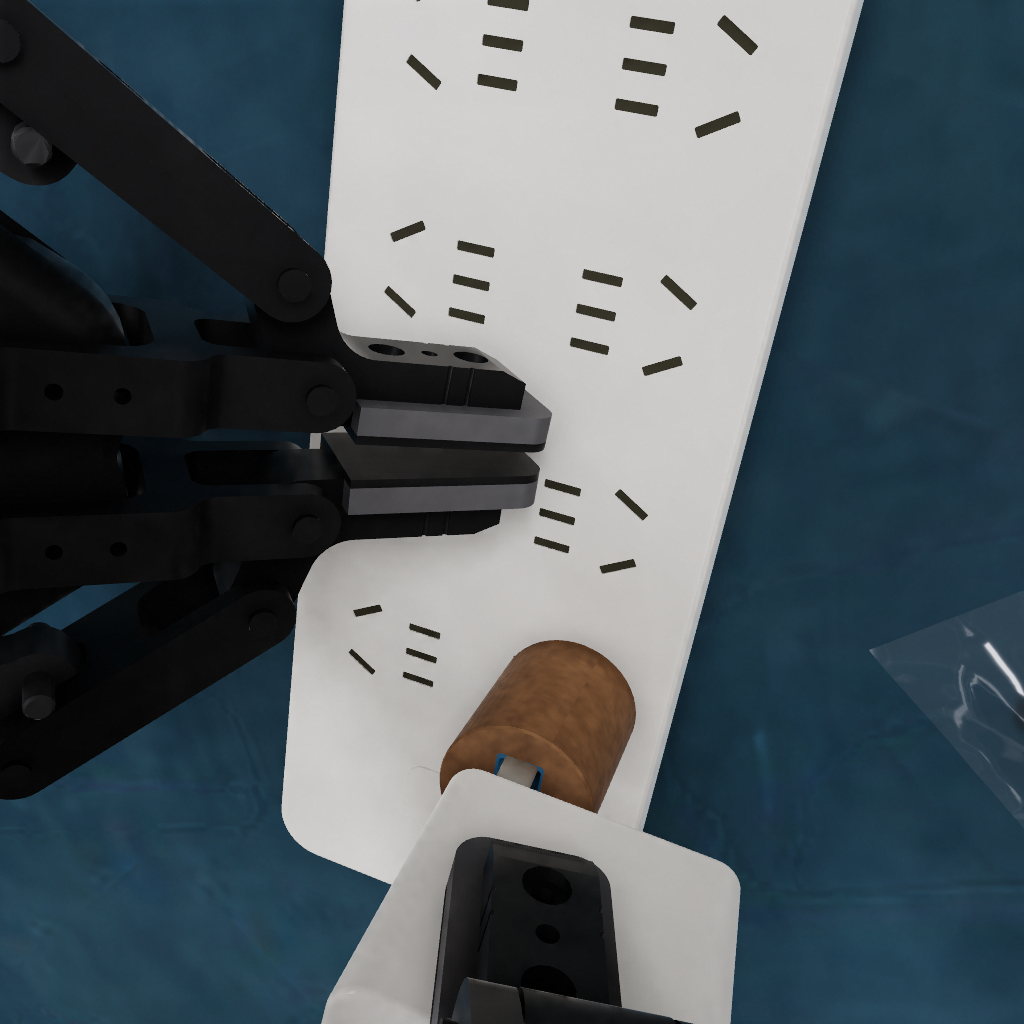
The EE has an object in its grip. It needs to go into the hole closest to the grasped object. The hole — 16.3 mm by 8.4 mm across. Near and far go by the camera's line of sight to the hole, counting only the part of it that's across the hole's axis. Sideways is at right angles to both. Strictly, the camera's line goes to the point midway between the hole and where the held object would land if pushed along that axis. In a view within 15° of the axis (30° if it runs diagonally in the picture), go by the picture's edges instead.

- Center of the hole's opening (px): [513, 798]
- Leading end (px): [513, 790]
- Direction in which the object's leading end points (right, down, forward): [0.26, -0.31, 0.91]
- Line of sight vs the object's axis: 37°
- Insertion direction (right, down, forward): [0.33, -0.34, 0.88]
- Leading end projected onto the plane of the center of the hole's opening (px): [518, 780]
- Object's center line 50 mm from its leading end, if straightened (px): [396, 996]

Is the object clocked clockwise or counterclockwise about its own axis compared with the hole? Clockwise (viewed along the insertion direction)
Clockwise

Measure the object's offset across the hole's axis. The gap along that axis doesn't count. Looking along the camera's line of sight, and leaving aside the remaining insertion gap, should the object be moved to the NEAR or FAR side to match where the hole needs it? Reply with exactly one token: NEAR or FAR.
FAR

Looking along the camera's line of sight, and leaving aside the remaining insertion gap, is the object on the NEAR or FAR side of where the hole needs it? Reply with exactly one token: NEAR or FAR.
NEAR

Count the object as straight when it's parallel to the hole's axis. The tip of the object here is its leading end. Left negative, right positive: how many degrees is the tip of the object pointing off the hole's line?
-3°

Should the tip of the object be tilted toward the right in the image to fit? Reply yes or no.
yes

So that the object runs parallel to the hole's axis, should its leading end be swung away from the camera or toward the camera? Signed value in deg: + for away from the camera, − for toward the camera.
-4

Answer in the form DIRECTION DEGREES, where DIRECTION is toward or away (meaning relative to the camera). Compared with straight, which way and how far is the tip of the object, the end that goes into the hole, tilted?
away 4
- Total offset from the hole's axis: 4.4 mm
